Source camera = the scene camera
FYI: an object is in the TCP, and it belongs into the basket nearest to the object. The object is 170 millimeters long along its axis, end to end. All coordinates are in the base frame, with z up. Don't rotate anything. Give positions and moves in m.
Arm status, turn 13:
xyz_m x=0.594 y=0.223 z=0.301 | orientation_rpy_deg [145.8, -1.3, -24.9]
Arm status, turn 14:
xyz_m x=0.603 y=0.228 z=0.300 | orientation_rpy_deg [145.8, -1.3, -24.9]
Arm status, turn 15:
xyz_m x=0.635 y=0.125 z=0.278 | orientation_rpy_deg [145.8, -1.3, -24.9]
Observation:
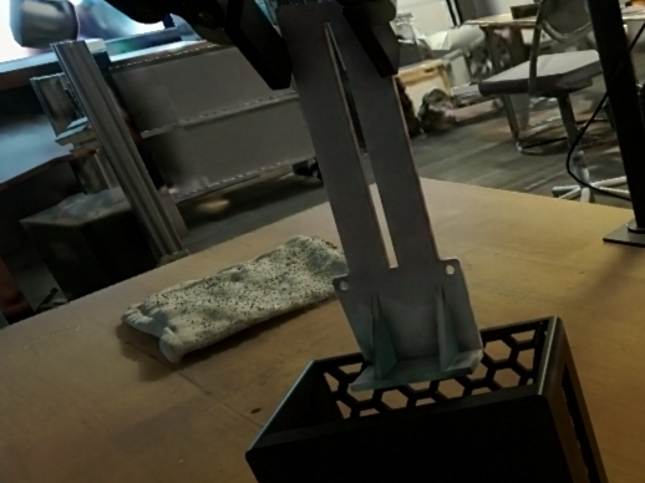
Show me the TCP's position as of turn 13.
x=0.594 y=0.223 z=0.301
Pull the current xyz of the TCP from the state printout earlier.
x=0.635 y=0.125 z=0.278
